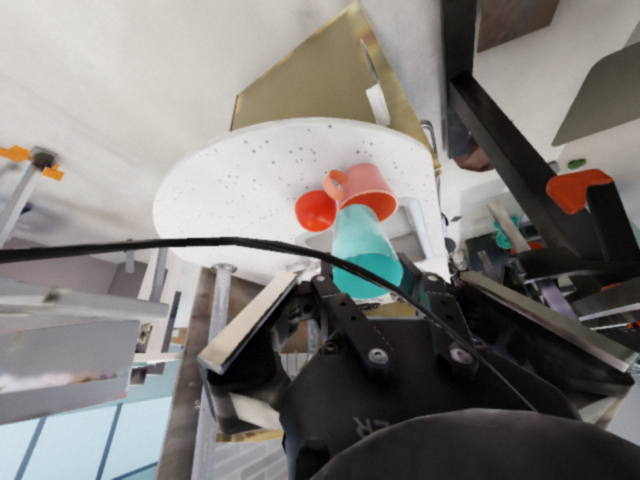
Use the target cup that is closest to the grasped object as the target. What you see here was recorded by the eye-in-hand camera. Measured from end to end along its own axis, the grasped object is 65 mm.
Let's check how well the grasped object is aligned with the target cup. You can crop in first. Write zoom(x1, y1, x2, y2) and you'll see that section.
zoom(250, 140, 410, 300)
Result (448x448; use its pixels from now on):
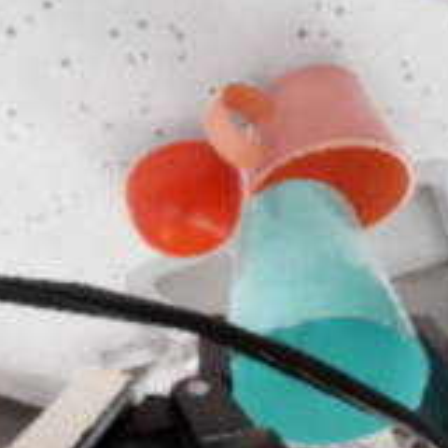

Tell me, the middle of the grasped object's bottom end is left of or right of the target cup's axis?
Left

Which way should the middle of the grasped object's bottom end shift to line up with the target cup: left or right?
Right

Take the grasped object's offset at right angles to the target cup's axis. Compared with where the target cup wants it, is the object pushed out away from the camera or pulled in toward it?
Pulled in

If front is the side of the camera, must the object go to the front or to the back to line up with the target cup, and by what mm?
To the back, 10.7 mm.
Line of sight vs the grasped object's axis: 37°
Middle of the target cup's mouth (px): (328, 200)

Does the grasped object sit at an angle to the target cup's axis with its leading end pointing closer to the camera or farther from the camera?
Farther

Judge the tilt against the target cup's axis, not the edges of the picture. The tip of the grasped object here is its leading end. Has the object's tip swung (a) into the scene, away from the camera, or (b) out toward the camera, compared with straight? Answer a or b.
a
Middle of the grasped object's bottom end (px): (295, 227)
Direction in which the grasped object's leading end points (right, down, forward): [0.02, -0.65, 0.76]
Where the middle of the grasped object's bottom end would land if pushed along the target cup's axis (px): (288, 190)
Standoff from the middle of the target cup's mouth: 14.7 mm
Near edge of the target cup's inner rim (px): (320, 150)
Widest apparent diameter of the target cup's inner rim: 162 px
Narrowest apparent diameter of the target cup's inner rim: 89 px
